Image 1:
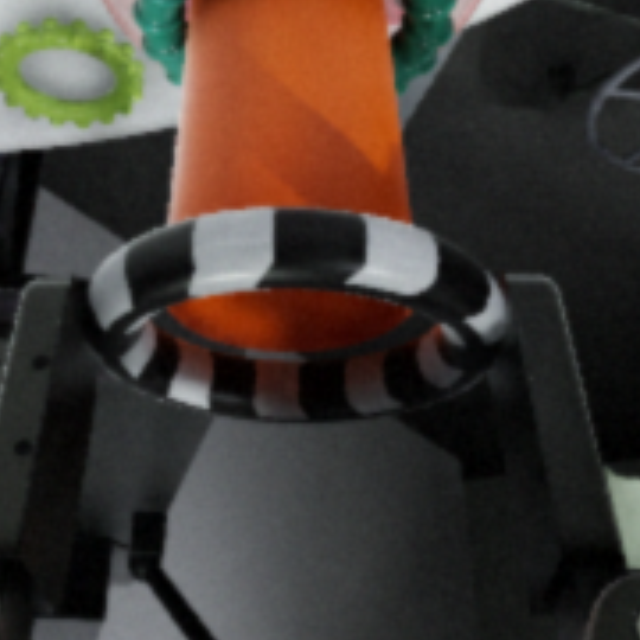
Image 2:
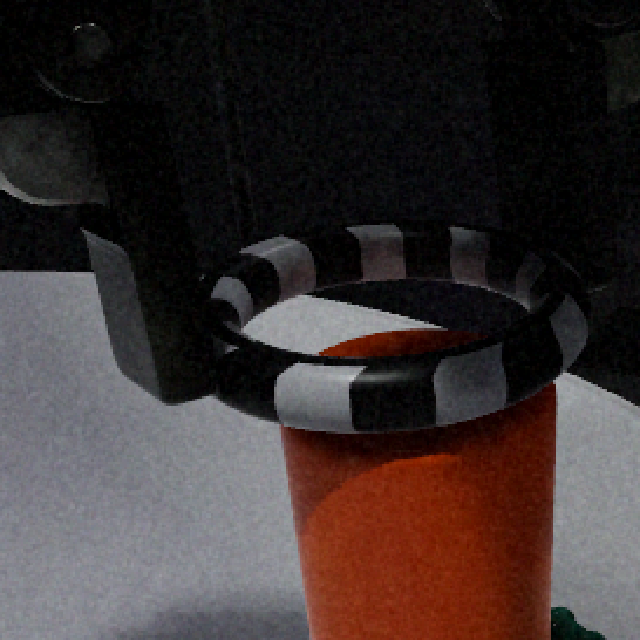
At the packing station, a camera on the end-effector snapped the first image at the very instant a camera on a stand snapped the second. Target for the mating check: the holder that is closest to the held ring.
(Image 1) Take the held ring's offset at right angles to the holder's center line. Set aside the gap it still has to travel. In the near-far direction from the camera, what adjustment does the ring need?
Move it farther from the camera.
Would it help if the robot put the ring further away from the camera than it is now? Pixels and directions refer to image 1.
Yes
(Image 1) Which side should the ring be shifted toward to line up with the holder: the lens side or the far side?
the far side
